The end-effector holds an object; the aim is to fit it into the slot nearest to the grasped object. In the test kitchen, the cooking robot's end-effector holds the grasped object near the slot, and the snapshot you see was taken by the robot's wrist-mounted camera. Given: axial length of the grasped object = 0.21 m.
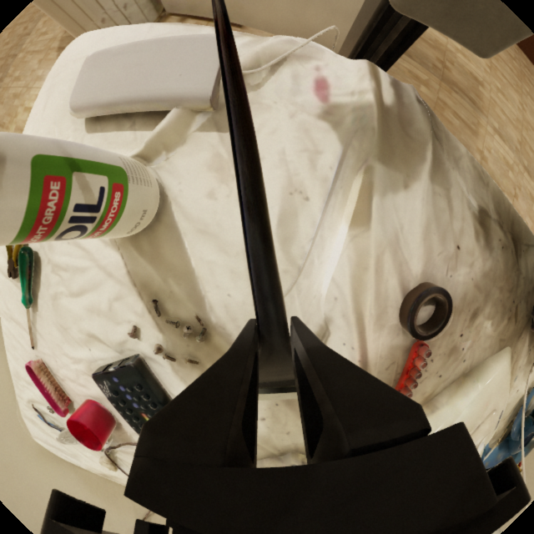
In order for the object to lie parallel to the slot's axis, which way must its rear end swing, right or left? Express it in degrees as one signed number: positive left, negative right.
-4.0
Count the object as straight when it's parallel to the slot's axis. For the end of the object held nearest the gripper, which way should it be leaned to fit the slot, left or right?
right
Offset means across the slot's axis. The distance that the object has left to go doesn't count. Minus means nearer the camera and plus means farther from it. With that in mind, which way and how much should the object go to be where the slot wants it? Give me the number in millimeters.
+1.3 mm
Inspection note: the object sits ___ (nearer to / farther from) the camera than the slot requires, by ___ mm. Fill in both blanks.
Nearer to, 1.3 mm
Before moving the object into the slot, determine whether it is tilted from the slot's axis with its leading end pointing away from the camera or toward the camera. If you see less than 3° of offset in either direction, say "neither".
neither
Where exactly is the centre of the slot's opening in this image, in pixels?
[287, 384]
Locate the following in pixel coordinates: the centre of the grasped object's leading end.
[283, 385]
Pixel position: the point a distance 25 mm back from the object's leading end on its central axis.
[281, 376]
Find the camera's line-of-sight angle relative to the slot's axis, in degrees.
16.3
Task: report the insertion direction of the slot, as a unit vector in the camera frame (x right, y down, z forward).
[0.04, 0.69, 0.72]
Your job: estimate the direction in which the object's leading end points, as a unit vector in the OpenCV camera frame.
[0.11, 0.68, 0.72]
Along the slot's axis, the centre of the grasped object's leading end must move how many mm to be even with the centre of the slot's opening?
Hard to tell at this size: roughly 0 to 5 mm. A closer look would help.
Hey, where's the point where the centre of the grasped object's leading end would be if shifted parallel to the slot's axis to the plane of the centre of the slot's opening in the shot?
[283, 385]
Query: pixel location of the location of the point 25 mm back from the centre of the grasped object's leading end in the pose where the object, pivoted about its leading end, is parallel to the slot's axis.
[284, 375]
